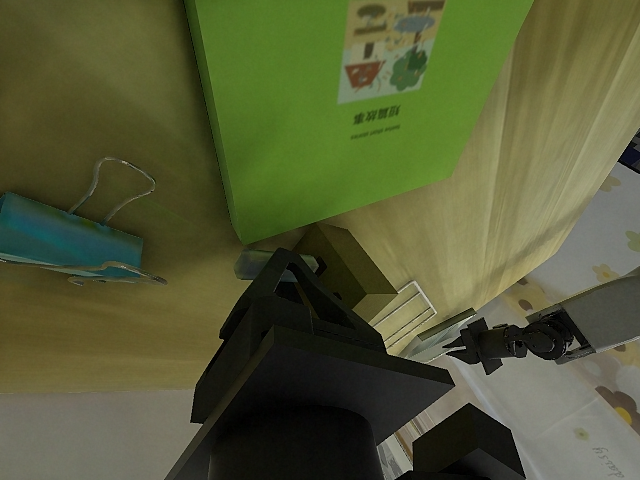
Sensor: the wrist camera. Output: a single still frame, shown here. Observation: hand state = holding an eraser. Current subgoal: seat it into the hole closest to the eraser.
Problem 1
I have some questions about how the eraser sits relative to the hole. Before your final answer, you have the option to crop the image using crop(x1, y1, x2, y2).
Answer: crop(210, 190, 350, 330)
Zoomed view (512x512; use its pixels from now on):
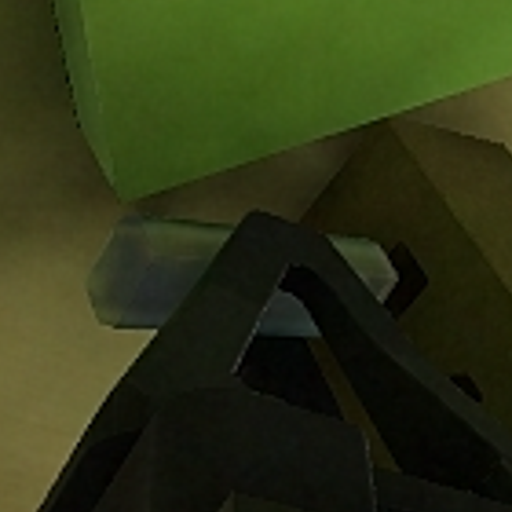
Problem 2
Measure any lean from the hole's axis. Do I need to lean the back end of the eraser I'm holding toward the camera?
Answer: Yes.
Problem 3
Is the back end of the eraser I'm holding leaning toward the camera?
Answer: No.
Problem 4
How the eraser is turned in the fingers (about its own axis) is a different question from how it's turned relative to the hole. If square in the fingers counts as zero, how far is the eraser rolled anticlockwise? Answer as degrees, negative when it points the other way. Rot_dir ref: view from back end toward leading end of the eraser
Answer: 0.7
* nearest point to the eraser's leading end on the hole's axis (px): [377, 291]
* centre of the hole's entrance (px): [387, 292]
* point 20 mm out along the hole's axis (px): [308, 285]
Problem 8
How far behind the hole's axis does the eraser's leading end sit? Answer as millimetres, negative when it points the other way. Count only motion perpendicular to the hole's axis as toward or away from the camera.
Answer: 1.5
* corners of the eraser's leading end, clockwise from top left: [381, 241], [402, 278], [360, 338], [341, 301]
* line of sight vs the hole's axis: 41.0°
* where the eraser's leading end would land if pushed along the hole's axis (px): [381, 291]
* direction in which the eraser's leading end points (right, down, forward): [0.76, 0.12, 0.64]
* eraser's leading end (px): [370, 290]
